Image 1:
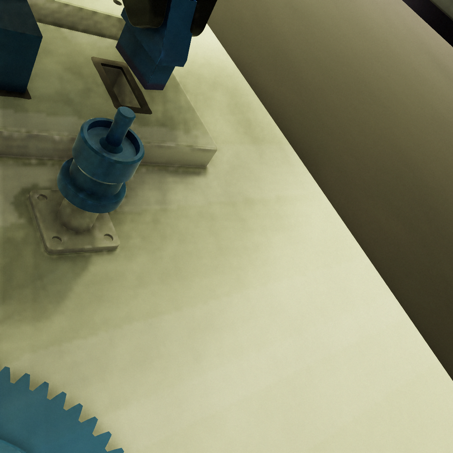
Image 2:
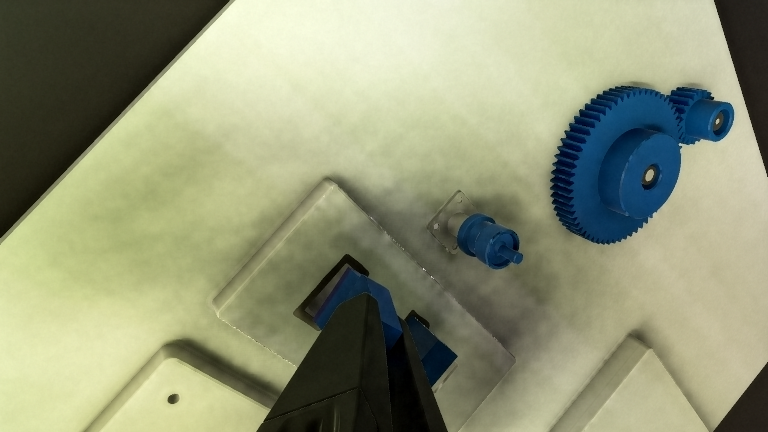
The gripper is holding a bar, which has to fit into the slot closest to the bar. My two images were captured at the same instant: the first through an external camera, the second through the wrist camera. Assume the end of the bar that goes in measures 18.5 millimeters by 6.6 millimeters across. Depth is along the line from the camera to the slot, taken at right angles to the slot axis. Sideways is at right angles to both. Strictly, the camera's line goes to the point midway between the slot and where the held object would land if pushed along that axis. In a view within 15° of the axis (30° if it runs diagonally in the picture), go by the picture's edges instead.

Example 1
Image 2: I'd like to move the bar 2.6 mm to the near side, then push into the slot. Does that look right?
No. That move goes the wrong way. Roll the bar 8.7 degrees clockwise, as seen from its tail end. Shift the bar 2.6 mm to the far side. Then guide it straight in.
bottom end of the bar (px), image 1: x=139, y=68
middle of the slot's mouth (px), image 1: x=121, y=85
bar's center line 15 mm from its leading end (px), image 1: x=159, y=24
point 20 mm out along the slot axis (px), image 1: x=147, y=27
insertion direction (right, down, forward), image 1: [-0.49, 0.63, 0.61]
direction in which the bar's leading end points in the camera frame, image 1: [-0.49, 0.62, 0.62]
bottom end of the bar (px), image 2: x=338, y=297
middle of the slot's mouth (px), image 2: x=332, y=292
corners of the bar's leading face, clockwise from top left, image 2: x=348, y=266, x=363, y=275, x=329, y=327, x=312, y=319
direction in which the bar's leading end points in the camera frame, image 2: [-0.48, -0.32, 0.82]
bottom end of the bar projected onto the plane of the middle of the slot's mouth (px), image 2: x=329, y=286
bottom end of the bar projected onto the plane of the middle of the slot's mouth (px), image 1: x=129, y=88

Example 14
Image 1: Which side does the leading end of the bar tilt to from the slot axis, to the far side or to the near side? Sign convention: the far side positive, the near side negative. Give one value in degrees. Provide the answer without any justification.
0.9
